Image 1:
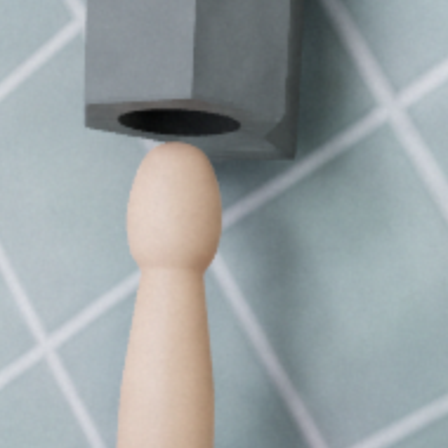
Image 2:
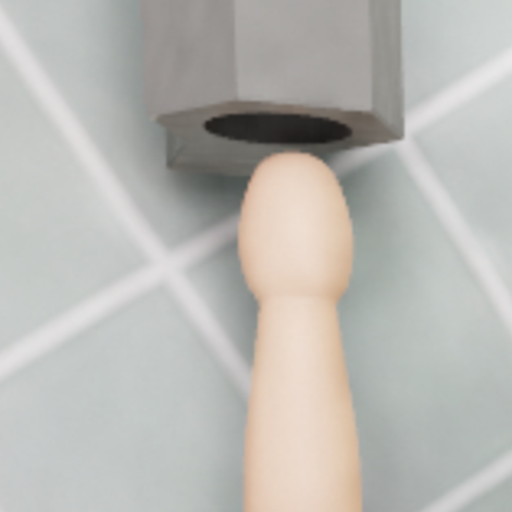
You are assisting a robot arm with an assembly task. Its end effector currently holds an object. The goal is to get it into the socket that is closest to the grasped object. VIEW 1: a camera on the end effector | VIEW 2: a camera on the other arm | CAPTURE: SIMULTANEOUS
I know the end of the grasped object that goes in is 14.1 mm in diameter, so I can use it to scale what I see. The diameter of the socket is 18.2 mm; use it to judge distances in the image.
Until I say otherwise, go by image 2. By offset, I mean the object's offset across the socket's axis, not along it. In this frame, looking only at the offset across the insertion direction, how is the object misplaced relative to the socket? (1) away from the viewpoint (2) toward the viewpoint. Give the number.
2
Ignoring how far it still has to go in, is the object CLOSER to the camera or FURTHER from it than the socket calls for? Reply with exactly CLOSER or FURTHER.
CLOSER
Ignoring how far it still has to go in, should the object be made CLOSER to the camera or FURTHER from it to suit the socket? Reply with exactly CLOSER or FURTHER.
FURTHER
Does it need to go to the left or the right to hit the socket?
left
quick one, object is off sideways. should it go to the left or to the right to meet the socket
to the left
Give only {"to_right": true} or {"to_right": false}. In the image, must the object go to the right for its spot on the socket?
{"to_right": false}
